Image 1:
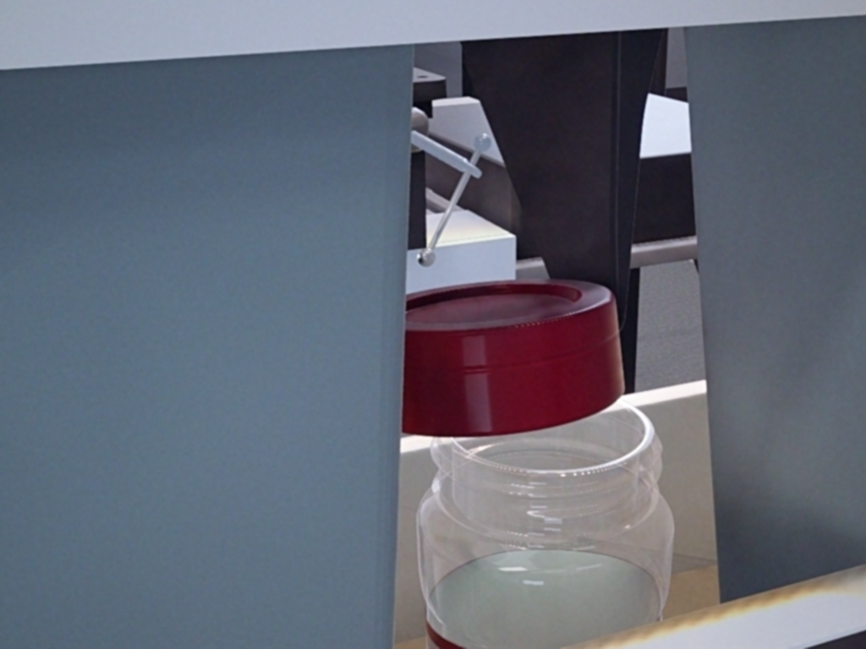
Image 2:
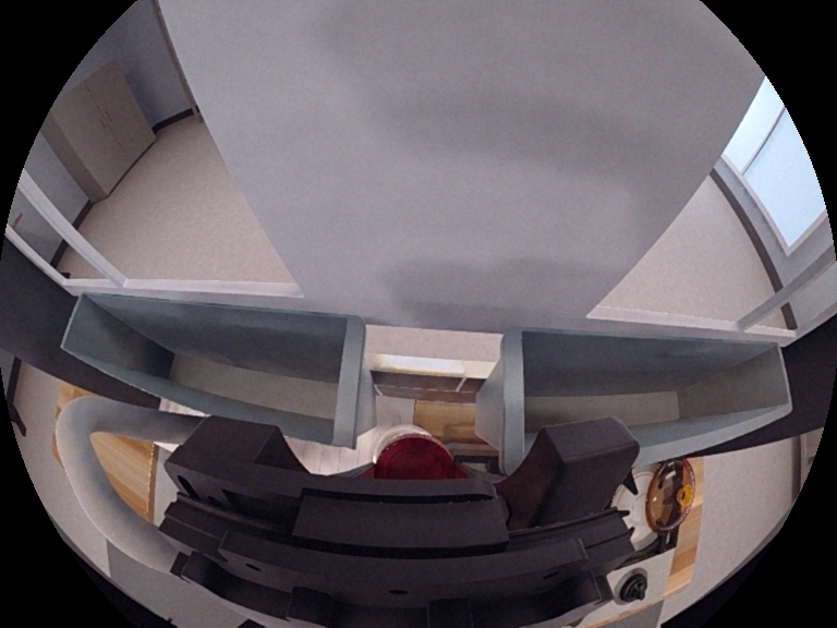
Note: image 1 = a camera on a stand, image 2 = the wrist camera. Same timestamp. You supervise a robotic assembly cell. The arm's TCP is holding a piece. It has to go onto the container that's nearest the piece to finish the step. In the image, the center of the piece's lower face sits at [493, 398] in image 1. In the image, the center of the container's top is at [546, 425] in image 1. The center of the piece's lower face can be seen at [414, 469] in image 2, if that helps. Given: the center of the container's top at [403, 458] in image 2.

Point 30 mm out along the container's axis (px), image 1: [549, 257]
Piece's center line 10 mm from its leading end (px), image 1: [488, 341]
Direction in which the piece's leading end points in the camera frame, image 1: [0.10, 0.97, 0.20]
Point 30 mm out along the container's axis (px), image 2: [400, 460]
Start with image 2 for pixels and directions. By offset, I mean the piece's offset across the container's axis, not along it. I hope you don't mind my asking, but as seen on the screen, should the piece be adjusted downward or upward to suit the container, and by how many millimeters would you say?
Upward, 6.4 mm
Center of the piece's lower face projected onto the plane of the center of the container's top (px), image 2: [414, 469]
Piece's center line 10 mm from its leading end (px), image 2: [414, 473]
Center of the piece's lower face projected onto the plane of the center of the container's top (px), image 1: [493, 420]
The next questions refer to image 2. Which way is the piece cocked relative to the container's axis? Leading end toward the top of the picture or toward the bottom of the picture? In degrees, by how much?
10° up
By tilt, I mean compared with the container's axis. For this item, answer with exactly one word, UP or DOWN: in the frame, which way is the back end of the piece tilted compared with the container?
DOWN
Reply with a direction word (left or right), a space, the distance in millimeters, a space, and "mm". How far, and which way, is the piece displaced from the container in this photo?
right 6.7 mm
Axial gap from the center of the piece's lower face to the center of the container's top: 4.1 mm
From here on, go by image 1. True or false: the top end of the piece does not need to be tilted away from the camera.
True
